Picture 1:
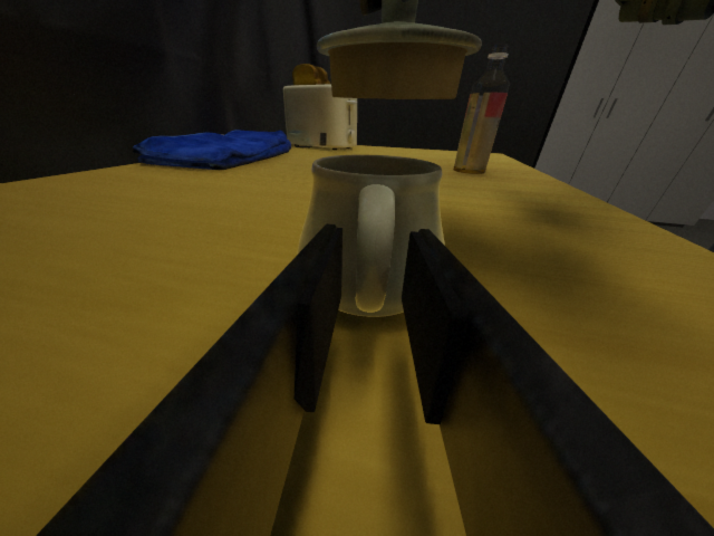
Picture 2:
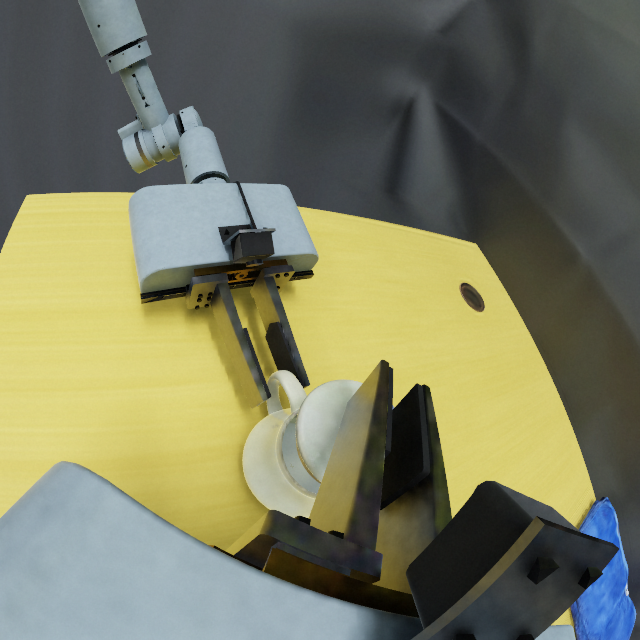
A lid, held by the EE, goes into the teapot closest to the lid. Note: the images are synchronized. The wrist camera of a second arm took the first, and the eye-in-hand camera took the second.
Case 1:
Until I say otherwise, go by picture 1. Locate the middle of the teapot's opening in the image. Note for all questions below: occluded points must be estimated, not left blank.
[376, 163]

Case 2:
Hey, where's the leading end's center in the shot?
[392, 97]

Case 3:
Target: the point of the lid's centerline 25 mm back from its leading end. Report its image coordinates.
[398, 16]

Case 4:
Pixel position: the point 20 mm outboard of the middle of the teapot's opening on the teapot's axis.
[379, 115]

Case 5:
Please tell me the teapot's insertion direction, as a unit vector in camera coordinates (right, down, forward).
[-0.03, 0.85, 0.52]

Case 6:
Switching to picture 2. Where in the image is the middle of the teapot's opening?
[327, 449]

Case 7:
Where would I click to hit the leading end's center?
[341, 444]

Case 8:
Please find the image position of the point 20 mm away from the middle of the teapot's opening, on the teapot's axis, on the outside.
[342, 442]

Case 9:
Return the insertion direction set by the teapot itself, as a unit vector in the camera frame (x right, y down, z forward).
[-0.40, 0.53, 0.74]

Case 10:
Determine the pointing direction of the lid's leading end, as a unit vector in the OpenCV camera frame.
[-0.38, 0.59, 0.71]

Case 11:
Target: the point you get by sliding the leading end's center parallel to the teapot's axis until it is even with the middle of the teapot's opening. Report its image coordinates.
[321, 453]

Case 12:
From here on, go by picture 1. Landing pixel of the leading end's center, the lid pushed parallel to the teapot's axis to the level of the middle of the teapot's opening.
[386, 163]

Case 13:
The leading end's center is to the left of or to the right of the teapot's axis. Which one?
Right

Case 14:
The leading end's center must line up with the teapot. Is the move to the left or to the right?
Left

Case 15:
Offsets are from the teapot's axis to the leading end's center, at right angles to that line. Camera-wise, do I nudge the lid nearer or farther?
nearer

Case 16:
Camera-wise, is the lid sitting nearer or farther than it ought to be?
farther

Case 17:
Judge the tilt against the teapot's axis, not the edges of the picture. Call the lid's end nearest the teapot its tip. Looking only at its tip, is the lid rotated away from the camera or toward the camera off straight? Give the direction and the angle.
Away from the camera, 4°

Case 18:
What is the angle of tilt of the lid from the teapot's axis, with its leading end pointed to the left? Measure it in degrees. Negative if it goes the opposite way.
-1

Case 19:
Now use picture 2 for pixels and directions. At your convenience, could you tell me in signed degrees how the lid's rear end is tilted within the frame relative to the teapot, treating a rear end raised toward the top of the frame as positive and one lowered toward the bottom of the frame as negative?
+4°

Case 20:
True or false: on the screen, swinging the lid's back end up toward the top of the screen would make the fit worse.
True
